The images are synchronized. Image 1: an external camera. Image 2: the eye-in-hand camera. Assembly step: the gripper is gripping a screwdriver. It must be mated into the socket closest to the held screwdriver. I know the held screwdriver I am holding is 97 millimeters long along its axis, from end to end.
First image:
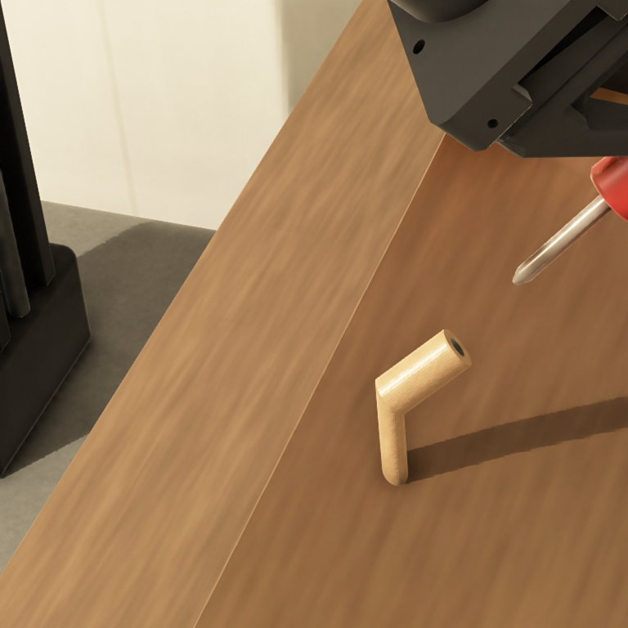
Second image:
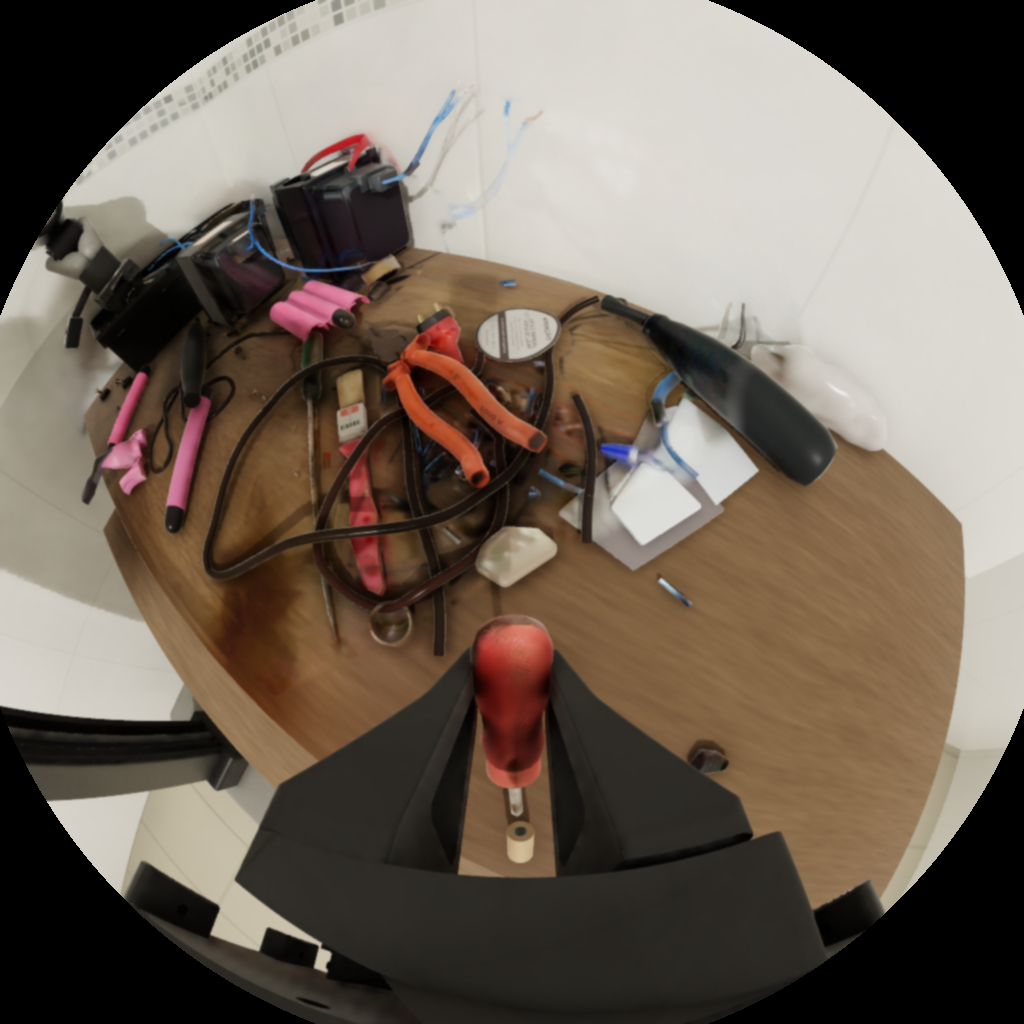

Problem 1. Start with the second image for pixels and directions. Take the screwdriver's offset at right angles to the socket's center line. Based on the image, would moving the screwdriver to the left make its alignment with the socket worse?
Yes
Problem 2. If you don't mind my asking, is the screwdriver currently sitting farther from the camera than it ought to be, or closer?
closer
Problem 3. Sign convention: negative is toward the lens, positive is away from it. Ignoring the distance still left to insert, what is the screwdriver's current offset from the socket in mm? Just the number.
-5.5
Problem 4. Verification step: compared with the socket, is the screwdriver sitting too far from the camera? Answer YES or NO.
NO
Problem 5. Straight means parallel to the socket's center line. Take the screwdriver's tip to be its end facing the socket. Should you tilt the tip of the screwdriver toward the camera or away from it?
toward
